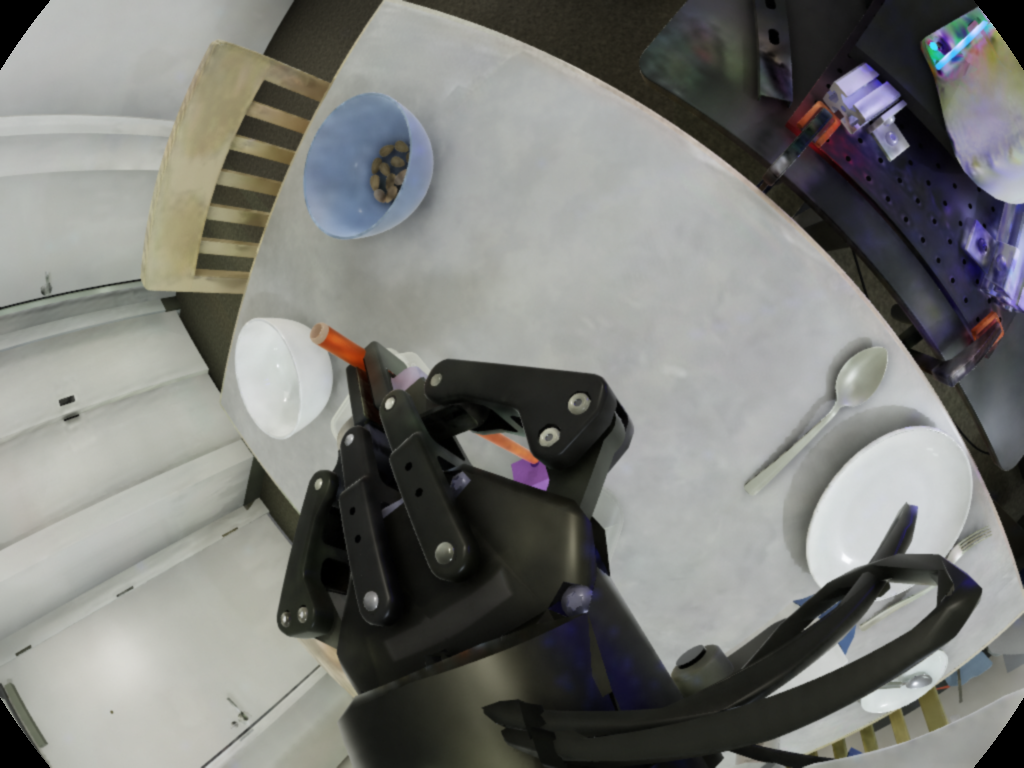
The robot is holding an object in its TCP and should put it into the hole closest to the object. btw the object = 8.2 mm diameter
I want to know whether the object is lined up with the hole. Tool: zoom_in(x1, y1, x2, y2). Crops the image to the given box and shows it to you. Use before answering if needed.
zoom_in(480, 430, 580, 530)
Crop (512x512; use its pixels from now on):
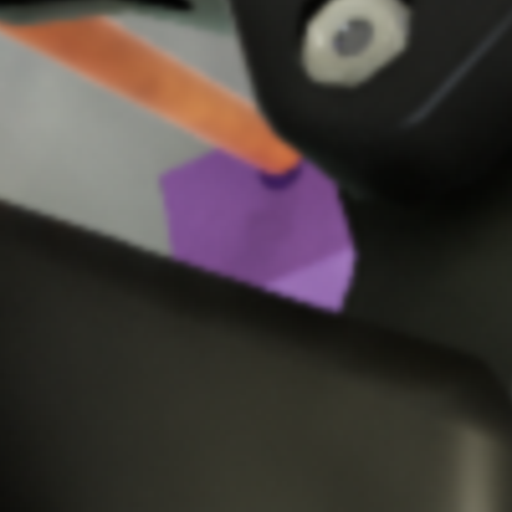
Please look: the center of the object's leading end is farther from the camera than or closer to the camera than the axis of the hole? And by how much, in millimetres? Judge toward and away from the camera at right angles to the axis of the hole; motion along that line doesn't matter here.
6.3 mm closer
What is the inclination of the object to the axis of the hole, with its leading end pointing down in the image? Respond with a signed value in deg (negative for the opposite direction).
-1
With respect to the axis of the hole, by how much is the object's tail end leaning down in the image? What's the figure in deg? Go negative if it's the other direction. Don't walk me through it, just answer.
1
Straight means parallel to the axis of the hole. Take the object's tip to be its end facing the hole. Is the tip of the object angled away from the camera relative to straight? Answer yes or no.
yes
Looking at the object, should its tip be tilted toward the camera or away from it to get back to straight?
toward
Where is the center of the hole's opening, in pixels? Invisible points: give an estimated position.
[281, 165]
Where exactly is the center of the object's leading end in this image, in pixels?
[278, 148]
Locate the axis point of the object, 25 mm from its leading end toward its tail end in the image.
[221, 117]
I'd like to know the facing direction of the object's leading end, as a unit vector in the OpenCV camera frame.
[0.39, 0.35, 0.85]
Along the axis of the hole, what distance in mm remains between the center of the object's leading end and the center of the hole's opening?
10.6 mm
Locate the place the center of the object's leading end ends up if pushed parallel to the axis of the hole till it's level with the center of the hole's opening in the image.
[313, 169]
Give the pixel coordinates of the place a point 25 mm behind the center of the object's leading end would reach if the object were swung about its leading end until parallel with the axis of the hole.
[188, 95]
